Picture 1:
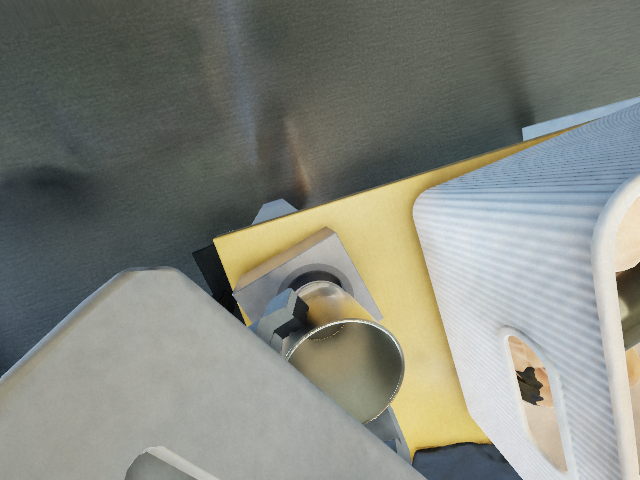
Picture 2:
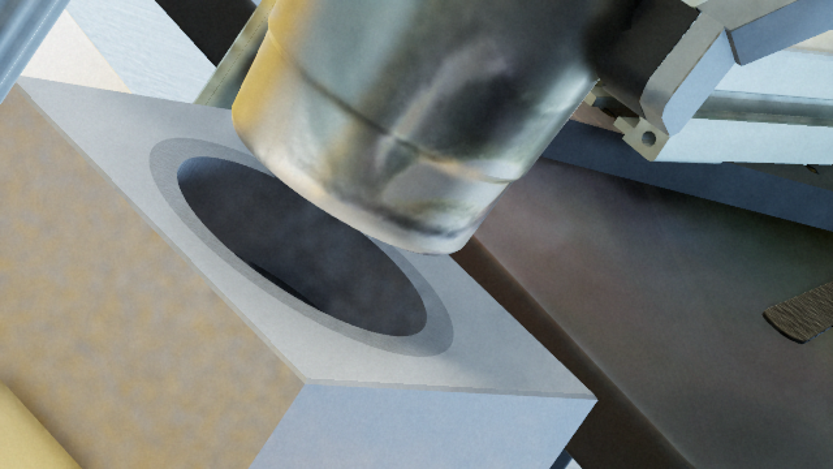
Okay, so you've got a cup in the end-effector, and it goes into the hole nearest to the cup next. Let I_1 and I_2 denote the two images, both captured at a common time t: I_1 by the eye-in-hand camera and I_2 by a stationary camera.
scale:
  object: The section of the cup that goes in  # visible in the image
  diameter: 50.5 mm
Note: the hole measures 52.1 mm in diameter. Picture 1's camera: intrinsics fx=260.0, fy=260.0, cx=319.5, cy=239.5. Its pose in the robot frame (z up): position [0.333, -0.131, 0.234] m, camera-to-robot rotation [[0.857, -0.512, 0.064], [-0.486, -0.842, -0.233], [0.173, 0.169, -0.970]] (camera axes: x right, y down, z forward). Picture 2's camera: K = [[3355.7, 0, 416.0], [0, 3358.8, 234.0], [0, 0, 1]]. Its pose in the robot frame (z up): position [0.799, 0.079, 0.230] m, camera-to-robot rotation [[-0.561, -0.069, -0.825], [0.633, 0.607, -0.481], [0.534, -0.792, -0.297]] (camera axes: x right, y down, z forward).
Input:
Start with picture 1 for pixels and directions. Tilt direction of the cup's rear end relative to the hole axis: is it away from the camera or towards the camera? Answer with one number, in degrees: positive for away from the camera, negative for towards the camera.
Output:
3
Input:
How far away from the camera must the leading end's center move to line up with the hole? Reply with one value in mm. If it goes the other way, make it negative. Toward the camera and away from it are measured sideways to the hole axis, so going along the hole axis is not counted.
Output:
-0.4
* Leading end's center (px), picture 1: [318, 309]
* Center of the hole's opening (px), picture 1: [315, 301]
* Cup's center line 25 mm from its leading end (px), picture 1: [325, 327]
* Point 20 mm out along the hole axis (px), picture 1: [320, 312]
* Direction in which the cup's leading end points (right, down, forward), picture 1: [-0.18, -0.21, 0.96]
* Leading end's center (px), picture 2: [343, 183]
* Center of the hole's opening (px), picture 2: [303, 244]
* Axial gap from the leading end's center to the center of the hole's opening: 13.6 mm
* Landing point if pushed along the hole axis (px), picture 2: [303, 244]
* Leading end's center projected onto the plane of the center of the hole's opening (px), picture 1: [315, 302]
